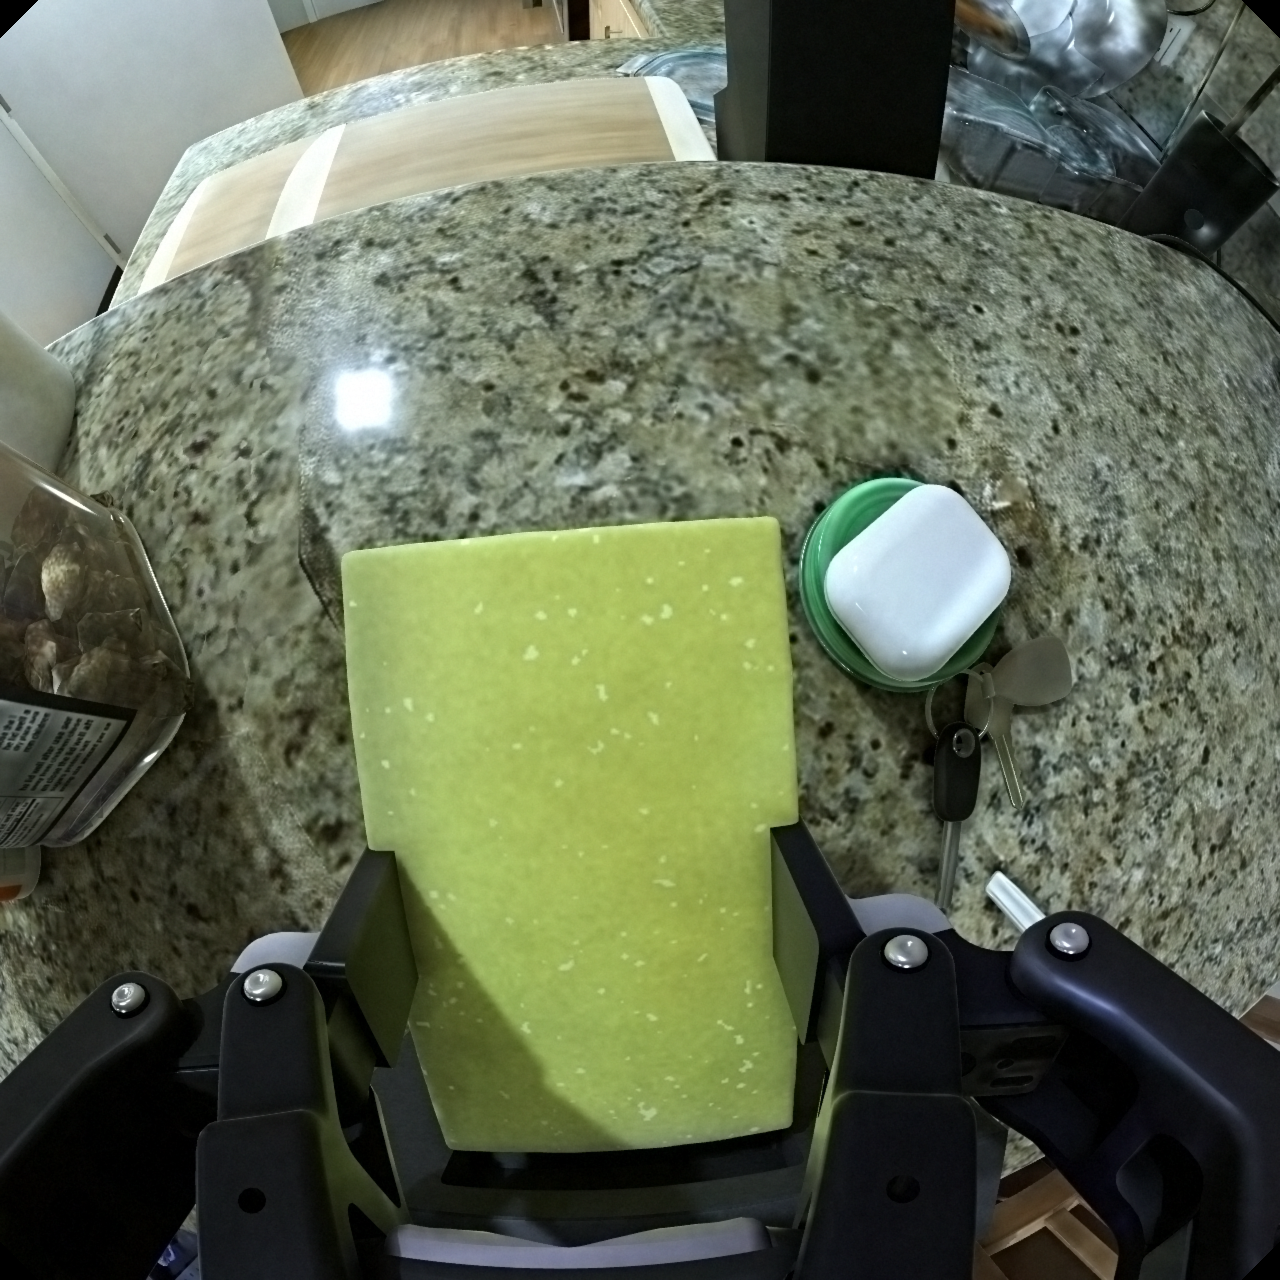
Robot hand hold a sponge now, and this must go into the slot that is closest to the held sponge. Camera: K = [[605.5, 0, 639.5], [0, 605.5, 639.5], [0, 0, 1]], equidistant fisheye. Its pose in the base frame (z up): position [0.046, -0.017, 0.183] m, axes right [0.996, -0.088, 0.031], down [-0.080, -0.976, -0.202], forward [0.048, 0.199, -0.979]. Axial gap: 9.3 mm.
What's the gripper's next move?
Swing the sponge's back end 11.2° away from the camera, pivoting on its leading end. Then push it straight in.

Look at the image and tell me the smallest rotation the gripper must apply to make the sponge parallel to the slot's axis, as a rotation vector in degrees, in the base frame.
[-11, 0, 0]

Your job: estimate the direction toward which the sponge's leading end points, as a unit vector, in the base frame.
[0.00, -0.98, -0.19]

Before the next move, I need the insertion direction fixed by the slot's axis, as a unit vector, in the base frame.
[0.00, -1.00, 0.00]

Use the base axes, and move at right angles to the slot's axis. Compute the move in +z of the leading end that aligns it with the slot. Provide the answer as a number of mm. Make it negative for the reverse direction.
0.3

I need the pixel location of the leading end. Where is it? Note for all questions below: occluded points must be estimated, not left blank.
[618, 1120]

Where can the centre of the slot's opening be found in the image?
[620, 1154]

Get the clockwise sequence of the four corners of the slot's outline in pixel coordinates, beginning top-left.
[465, 1124], [778, 1104], [807, 1163], [437, 1184]

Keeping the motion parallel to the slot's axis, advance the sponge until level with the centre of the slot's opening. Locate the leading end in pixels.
[622, 1153]

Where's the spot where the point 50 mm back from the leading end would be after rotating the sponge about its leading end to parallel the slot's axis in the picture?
[592, 901]
